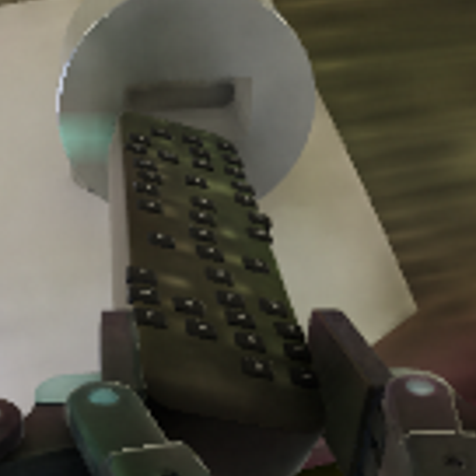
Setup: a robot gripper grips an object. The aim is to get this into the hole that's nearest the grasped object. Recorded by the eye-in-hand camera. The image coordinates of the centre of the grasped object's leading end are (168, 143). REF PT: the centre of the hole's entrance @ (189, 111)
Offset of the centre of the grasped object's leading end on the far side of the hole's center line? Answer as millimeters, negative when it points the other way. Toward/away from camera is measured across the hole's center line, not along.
7

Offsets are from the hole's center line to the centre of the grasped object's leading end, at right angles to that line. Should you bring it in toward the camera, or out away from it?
In toward the camera

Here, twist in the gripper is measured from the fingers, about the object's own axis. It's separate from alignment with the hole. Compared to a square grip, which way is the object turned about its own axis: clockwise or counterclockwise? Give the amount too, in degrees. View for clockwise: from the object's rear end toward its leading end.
14.3° clockwise

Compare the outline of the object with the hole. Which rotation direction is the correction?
Counterclockwise
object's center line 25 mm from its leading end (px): (174, 176)
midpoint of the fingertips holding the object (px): (218, 348)
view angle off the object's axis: 25.0°
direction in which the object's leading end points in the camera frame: [0.02, -0.46, 0.89]
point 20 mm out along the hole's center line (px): (197, 135)
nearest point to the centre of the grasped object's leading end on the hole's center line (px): (191, 118)
